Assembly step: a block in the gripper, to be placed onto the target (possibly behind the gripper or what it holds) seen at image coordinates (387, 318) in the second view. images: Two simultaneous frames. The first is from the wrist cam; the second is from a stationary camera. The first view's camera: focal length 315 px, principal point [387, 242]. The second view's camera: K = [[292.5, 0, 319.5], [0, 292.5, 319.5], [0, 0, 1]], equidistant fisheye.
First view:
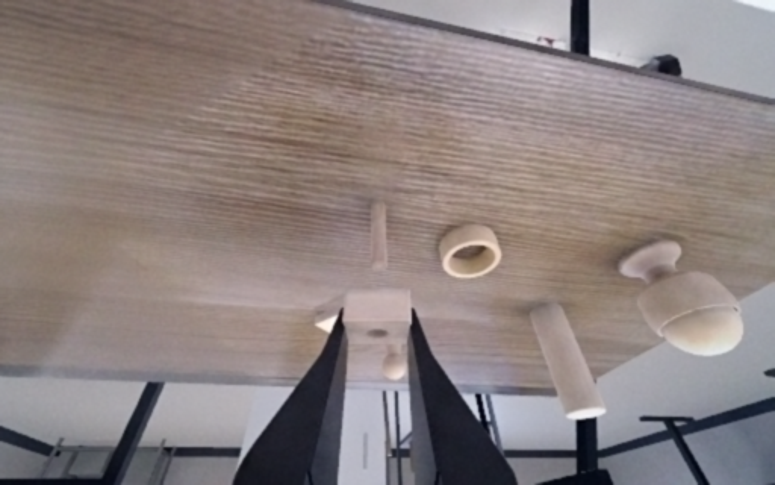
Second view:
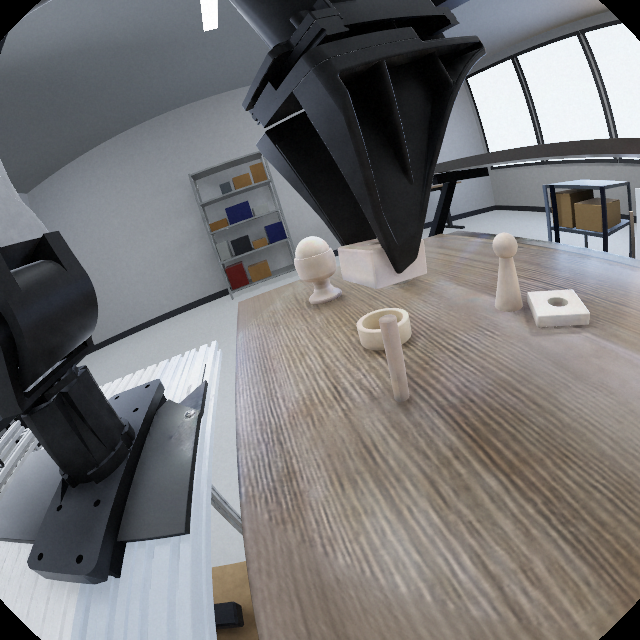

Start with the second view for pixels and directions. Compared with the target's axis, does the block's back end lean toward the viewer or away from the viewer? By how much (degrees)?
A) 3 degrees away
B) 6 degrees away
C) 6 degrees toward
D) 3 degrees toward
A
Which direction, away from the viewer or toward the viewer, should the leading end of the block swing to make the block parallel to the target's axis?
away
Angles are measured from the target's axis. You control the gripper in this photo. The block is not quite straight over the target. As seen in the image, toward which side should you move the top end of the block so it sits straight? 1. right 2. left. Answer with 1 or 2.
2
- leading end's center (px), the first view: [377, 302]
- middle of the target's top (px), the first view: [378, 266]
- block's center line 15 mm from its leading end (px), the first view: [377, 332]
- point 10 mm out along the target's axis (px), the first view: [379, 282]
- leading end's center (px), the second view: [383, 276]
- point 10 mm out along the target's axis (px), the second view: [383, 298]
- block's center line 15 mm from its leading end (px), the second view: [378, 244]
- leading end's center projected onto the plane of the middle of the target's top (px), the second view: [392, 316]
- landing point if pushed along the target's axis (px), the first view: [377, 269]
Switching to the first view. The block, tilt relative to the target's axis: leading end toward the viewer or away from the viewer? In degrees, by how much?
toward, 6 degrees
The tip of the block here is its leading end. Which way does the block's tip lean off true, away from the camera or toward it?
Toward
